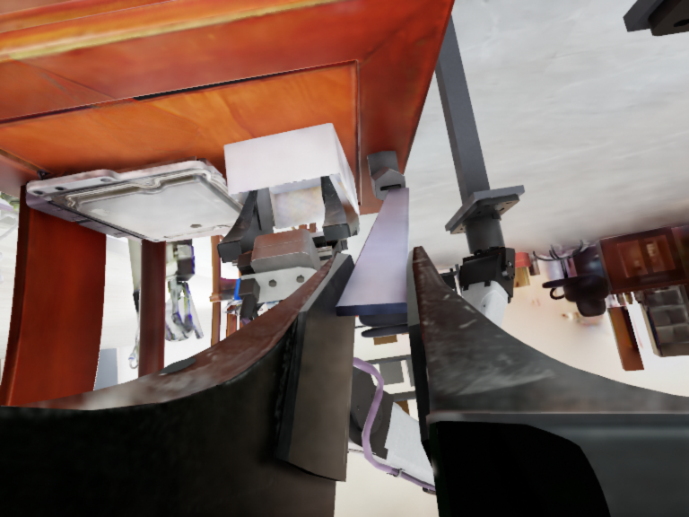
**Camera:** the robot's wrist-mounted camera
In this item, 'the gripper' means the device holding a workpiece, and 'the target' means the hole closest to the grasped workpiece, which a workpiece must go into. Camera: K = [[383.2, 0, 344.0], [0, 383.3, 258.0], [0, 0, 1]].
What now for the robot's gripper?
Swing the workpiece's back end 12 degrees to the right and 3 degrees toward the bottom of the picture, pivoting on its leading end. Shift the workpiece 8.2 mm to the left and 2.2 mm toward the top of the picture. Then push it straight in.
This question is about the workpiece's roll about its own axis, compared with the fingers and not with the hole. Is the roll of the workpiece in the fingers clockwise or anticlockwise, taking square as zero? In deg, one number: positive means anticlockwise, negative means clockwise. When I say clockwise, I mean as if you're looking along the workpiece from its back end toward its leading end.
0
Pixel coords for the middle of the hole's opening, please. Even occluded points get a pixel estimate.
(390, 187)
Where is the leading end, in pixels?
(399, 190)
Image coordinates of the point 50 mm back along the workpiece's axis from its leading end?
(397, 196)
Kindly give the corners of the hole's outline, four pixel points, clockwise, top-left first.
(379, 186), (401, 183), (401, 187), (380, 191)
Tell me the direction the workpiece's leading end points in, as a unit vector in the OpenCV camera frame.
[0.16, -0.28, 0.95]
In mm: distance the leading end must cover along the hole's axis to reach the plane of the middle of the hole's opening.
Can't tell exactly when looking along the axis: about 0 to 19 mm. A look from the side would settle it.
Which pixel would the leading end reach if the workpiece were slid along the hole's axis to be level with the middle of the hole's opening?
(398, 189)
